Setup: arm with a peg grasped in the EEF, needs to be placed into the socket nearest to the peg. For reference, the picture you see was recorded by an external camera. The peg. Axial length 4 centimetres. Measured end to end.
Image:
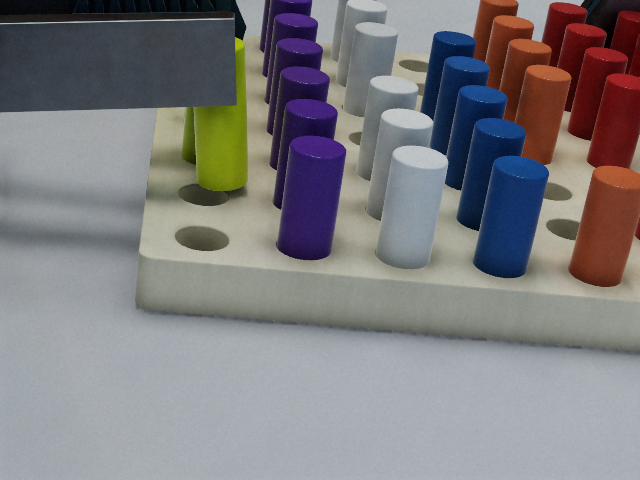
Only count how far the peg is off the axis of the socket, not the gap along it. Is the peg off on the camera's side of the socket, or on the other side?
the other side

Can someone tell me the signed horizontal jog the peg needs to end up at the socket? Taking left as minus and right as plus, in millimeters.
-5 mm

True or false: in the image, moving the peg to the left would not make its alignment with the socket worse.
True

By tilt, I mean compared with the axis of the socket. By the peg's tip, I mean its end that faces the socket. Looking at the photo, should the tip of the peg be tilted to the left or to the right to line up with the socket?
To the left.

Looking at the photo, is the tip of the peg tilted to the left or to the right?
To the right.
